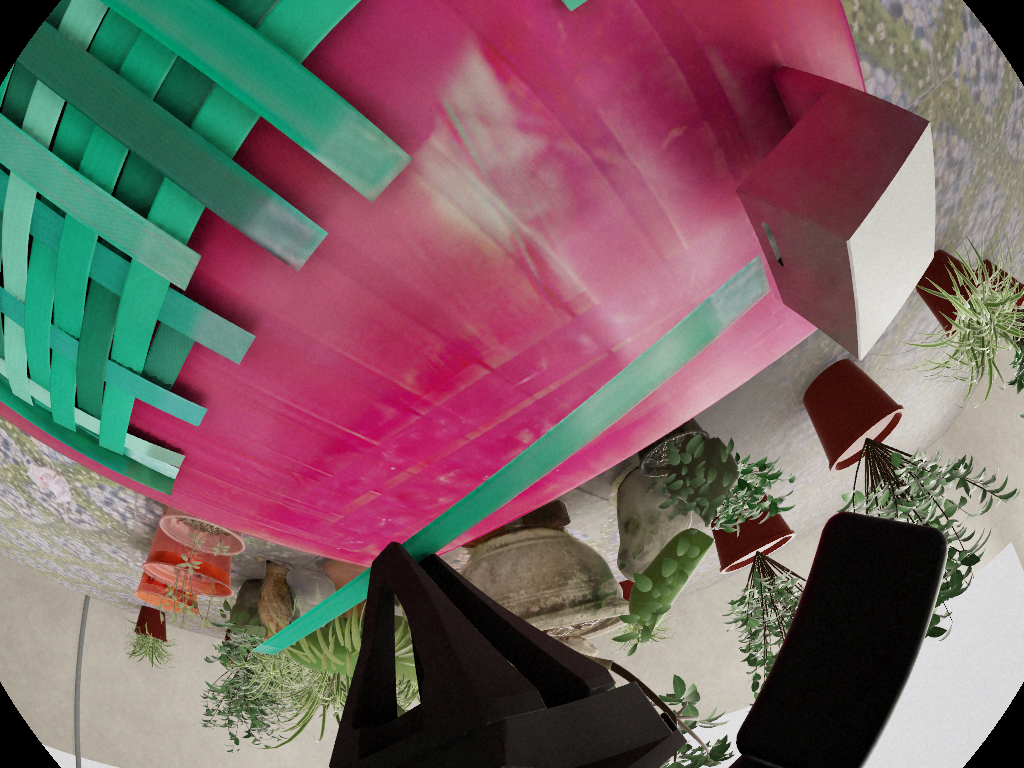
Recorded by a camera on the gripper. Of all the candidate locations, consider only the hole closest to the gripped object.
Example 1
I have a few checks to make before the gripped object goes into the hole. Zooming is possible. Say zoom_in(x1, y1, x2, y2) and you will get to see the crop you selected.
zoom_in(580, 180, 860, 460)
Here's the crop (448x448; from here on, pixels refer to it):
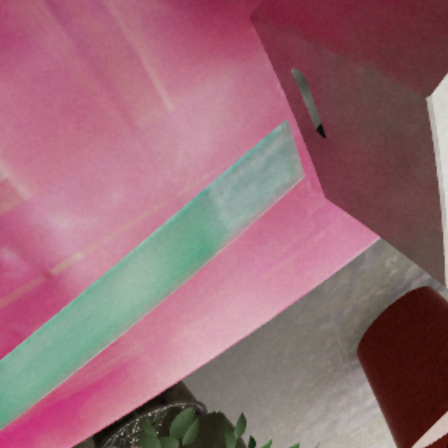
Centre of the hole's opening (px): [311, 105]
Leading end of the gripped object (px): [296, 149]
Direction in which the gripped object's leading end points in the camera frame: [0.72, -0.64, -0.26]
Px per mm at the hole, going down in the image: 6.0
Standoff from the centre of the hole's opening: 6.2 mm
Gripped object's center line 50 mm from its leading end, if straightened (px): [100, 353]
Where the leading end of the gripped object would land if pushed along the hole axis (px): [317, 125]
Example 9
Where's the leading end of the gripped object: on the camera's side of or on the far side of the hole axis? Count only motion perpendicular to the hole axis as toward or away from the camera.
Far side
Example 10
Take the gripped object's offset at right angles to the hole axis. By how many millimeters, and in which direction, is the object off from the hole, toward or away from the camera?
4.6 mm away from the camera
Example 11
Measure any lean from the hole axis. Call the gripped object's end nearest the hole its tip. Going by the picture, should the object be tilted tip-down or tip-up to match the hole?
tip-up
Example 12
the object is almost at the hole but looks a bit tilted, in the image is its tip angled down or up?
its tip is angled down.
